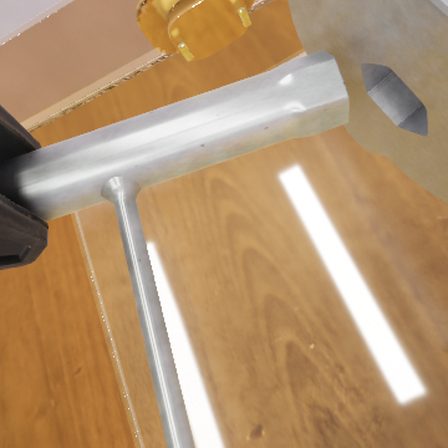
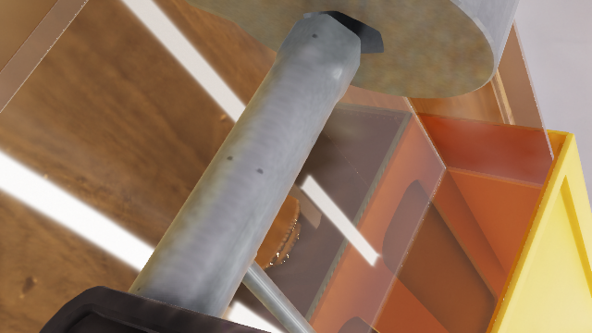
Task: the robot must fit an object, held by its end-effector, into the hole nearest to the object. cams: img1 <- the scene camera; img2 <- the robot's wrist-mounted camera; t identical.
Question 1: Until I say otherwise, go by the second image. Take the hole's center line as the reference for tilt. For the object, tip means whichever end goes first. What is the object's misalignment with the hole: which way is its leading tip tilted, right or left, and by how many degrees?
Right, 7 degrees
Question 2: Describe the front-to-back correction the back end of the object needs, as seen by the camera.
Leaning away from the camera
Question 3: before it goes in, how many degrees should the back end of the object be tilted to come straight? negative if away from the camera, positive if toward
-21°
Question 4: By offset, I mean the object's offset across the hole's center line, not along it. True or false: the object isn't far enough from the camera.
True
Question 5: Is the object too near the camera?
Yes
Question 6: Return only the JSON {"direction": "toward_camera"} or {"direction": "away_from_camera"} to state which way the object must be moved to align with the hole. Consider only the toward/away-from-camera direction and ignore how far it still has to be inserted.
{"direction": "away_from_camera"}
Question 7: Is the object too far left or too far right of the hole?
left
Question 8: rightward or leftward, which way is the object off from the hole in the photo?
leftward
